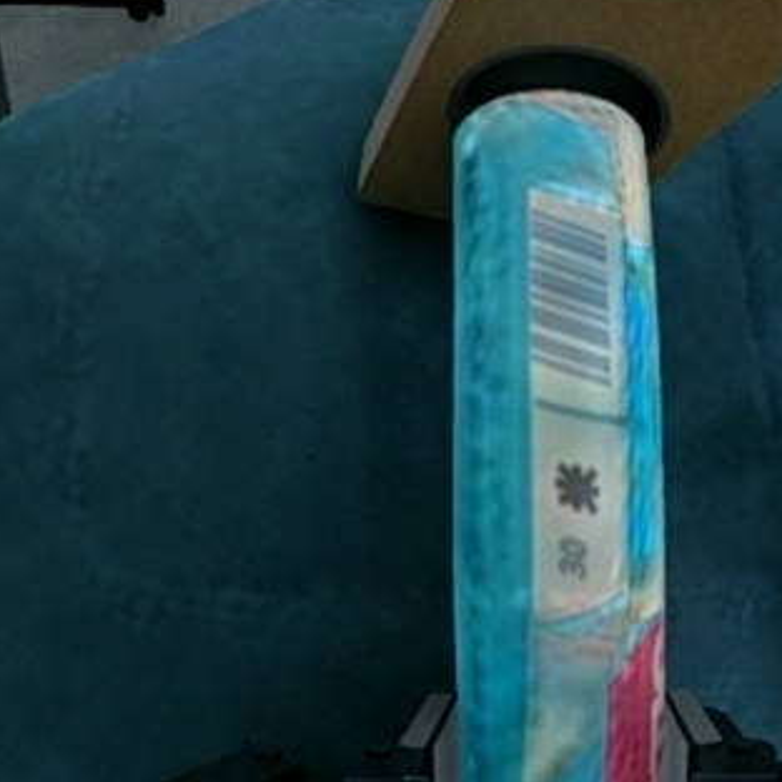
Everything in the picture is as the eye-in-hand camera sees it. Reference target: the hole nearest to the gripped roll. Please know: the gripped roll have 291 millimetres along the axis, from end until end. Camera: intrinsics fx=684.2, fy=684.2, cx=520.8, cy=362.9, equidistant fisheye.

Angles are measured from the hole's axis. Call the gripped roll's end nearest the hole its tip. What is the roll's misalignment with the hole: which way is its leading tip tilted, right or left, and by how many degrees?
Left, 2 degrees
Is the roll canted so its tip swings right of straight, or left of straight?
Left
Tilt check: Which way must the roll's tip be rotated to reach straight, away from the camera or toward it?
The tip must be rotated 8° away from the camera.
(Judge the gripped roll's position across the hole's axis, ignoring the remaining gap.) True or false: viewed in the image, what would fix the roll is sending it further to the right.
True
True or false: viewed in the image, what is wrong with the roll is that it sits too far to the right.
False
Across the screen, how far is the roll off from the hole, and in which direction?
2 mm to the left
